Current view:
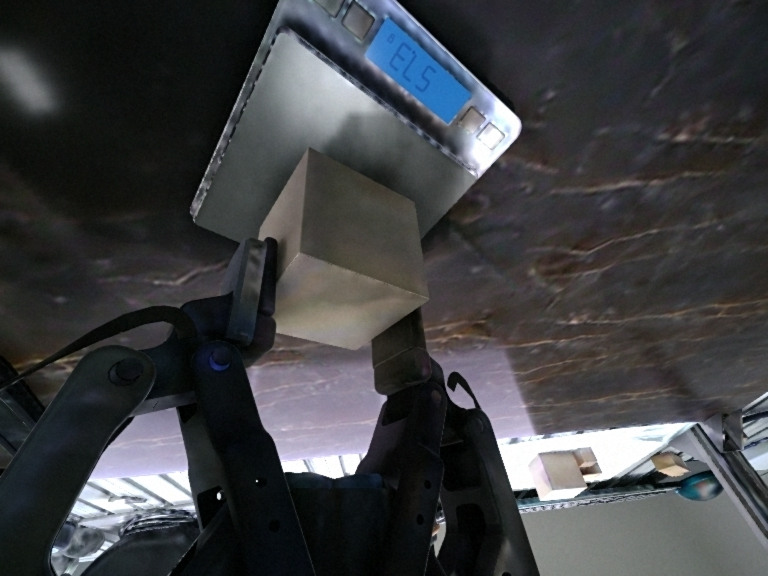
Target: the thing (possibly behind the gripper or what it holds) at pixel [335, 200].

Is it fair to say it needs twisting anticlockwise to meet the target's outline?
No

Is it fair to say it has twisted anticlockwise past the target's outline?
Yes

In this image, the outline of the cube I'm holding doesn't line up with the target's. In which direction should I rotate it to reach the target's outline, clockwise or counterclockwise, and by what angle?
Clockwise, 1.9°.

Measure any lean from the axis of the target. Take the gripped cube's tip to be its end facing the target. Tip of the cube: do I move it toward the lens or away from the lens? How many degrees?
Away from the lens, 10.7°

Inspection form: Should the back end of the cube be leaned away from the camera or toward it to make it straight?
The back end should be leaned 10.7° toward the camera.
